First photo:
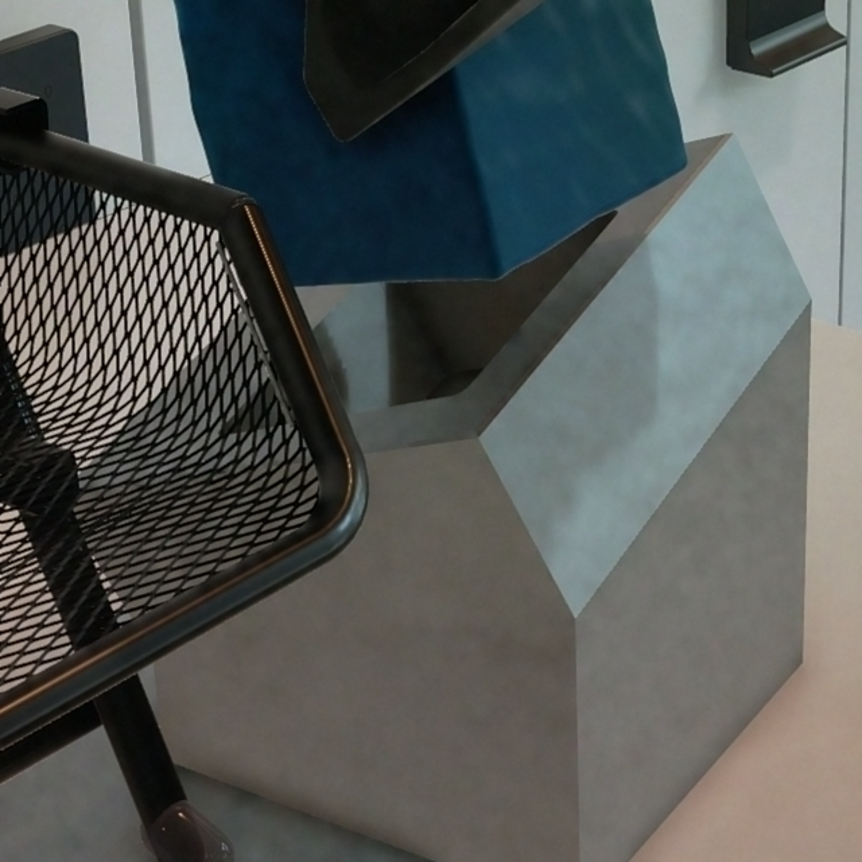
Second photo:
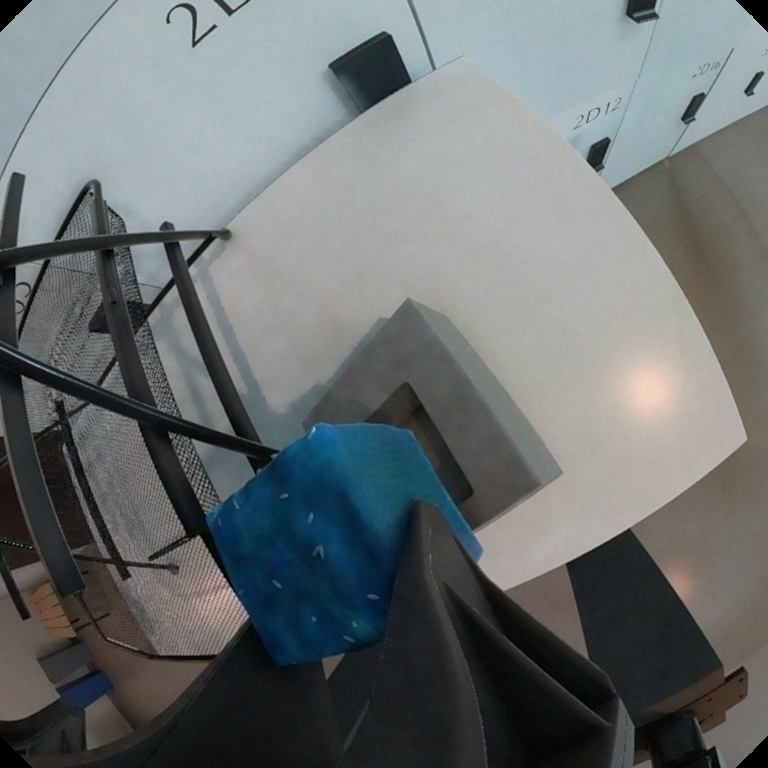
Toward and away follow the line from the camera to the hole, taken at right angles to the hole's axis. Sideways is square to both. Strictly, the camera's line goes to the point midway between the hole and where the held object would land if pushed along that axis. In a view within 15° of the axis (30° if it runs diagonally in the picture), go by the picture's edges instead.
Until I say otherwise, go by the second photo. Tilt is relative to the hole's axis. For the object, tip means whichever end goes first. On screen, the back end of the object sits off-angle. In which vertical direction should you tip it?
Up
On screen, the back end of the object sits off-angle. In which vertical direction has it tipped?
Down
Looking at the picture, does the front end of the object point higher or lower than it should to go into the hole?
higher
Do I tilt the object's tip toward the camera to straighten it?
Yes.
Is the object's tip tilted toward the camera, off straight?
No.
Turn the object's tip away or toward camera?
toward
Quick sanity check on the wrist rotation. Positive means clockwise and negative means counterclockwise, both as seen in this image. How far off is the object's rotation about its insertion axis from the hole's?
2.6°
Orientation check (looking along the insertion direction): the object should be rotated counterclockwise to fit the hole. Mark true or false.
True
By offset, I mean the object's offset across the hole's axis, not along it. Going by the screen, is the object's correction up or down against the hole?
The correction is up on the screen.
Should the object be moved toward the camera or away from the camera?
away from the camera
